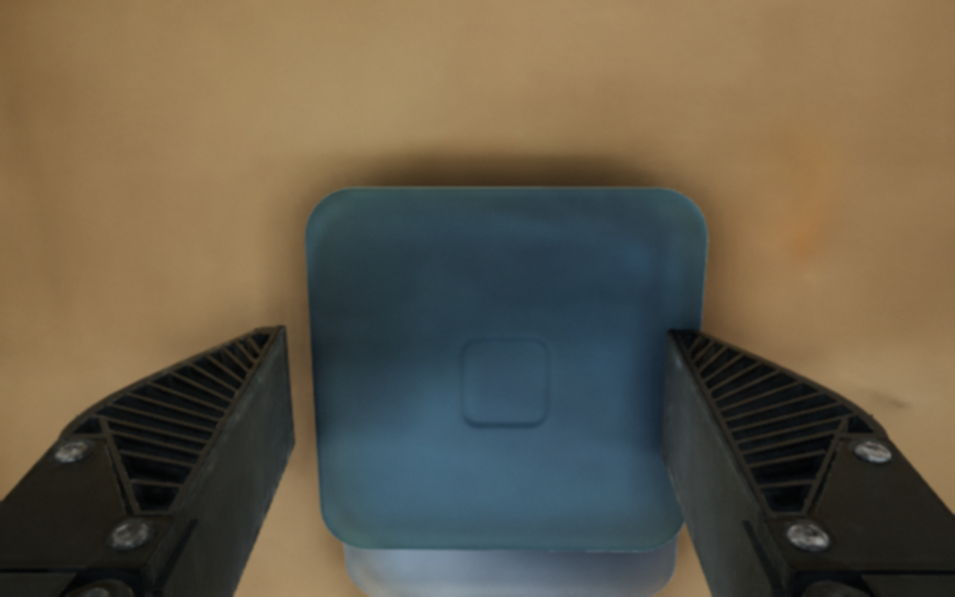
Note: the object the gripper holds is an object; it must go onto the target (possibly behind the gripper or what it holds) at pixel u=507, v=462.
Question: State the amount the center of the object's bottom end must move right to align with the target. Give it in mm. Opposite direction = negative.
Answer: +1

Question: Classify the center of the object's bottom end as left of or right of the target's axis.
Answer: Left

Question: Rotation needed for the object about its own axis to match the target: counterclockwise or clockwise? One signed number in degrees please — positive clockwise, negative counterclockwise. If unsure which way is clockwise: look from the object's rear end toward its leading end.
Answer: -1

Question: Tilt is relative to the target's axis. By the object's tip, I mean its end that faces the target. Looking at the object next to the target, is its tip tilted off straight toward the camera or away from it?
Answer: Its tip is tilted off away from the camera.

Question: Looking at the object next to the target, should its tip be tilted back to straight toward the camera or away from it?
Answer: Its tip should be tilted back toward the camera.

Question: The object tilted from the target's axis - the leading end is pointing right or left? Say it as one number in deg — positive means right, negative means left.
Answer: -1

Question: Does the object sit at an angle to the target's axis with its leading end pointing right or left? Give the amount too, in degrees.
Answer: 1 deg left

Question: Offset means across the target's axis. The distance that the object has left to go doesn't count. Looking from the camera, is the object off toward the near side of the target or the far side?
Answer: Near side
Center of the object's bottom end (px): [504, 377]
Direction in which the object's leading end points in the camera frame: [0.01, -0.27, 0.96]
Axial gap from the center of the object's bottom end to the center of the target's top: 6 mm
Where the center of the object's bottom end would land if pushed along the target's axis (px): [504, 364]
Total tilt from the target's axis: 5 deg
